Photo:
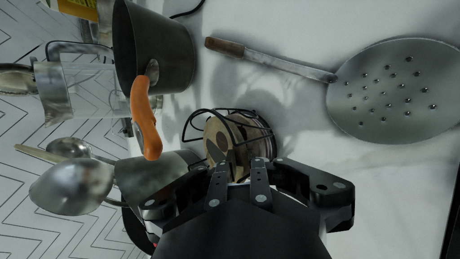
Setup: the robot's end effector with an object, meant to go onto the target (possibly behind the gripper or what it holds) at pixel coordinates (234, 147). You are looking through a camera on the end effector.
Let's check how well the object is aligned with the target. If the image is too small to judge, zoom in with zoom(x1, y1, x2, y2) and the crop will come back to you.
zoom(160, 80, 290, 210)
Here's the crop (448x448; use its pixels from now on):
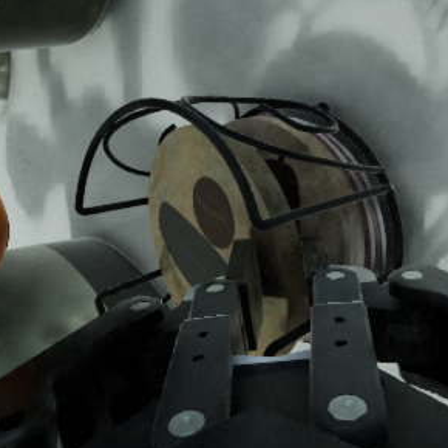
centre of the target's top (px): (255, 231)
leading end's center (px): (225, 243)
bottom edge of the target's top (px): (292, 344)
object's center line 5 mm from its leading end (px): (214, 246)
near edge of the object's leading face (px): (297, 219)
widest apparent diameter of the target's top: 232 px
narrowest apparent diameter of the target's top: 157 px
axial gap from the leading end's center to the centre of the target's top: 0.018 m
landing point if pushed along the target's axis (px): (255, 233)

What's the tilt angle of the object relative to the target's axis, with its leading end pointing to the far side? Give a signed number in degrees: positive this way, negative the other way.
-9
